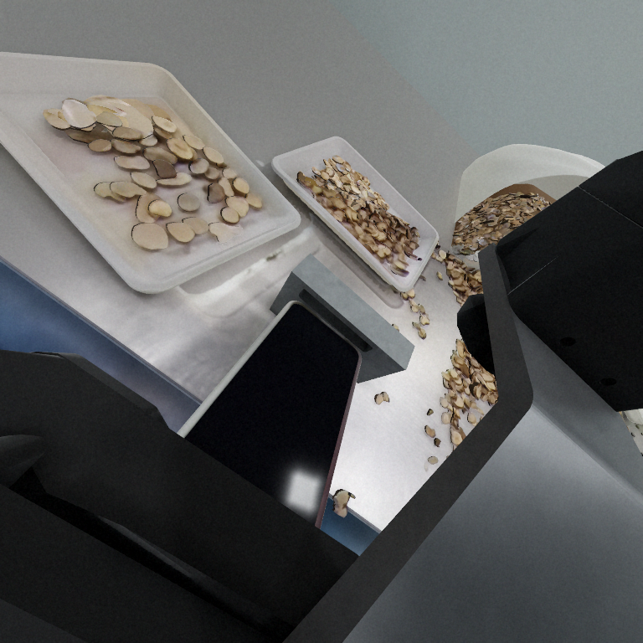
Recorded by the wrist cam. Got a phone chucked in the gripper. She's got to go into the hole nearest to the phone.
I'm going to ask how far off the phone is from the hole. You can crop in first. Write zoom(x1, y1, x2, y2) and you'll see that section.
zoom(160, 220, 480, 540)
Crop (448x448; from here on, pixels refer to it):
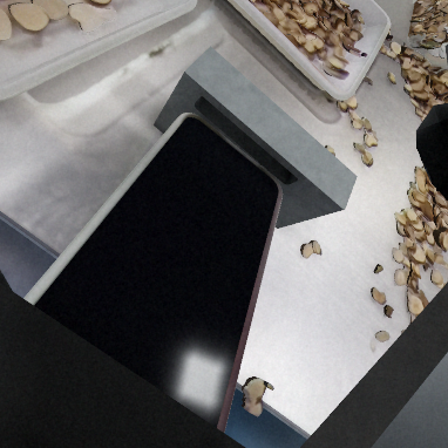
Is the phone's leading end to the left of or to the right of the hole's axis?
Left
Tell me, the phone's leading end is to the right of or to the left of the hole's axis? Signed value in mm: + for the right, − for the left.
-3
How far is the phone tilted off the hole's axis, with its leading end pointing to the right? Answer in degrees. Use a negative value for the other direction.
-6
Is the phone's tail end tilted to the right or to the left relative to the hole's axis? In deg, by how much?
6° right
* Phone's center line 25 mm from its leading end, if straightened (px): [213, 179]
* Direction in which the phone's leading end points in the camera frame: [0.30, -0.55, 0.78]
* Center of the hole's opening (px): [245, 142]
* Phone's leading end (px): [233, 150]
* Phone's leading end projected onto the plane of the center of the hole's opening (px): [241, 139]
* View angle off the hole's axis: 54°
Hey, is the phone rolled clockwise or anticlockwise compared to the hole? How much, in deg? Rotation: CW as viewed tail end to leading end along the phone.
0°
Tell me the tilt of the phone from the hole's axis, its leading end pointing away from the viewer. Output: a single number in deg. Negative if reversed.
17
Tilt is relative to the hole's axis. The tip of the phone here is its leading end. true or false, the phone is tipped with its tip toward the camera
false
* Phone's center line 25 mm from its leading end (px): [221, 175]
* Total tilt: 18°
